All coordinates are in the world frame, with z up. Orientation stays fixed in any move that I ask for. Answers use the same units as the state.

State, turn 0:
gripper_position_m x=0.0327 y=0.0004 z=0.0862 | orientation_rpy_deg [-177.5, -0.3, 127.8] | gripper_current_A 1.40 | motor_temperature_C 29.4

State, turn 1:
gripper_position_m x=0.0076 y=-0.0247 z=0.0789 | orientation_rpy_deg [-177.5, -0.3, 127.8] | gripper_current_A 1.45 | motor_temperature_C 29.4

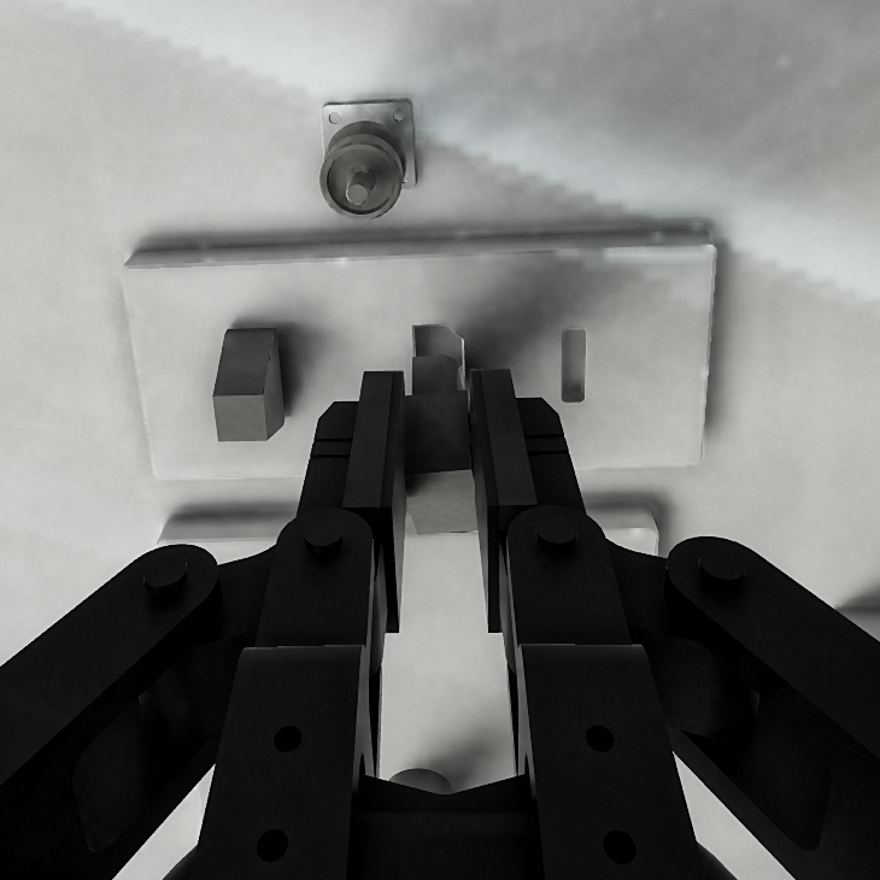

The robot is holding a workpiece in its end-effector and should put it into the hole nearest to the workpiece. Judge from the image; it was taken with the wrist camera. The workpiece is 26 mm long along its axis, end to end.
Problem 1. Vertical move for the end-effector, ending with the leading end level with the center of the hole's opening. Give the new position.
x=0.0076 y=-0.0247 z=0.0727
